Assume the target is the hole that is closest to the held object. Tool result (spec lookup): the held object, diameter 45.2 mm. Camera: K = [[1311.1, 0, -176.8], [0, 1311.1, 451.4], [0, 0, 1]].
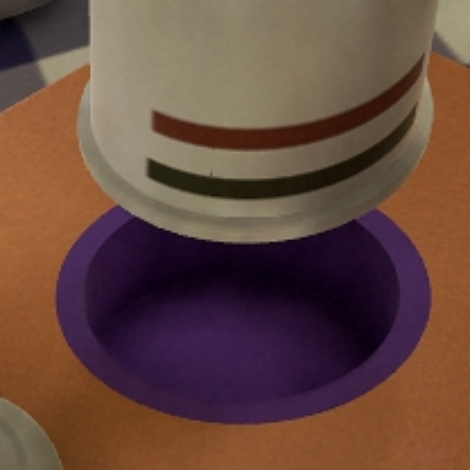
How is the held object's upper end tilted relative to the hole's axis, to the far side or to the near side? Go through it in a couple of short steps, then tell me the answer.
Bottom at (248, 125)
10 mm back along its center line: (253, 66)
If it were straight, that would be at (252, 62)
The difference has a component of 4.0 px to the near side
At about 4.66 px/mm, that's 4.0 / 4.66 = 0.9 mm
Its upper end leans asin(0.9 / 10) = 5° that way, so its bottom points to the far side
Answer: near side
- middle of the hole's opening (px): (236, 287)
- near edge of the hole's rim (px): (229, 401)
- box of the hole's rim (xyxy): [82, 188, 399, 401]
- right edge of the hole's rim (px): (399, 291)
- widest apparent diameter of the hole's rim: 317 px
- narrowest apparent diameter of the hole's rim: 213 px
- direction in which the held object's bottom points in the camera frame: [0.20, 0.56, 0.80]
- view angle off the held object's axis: 47°
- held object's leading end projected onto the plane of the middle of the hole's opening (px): (237, 290)
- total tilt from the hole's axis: 5°
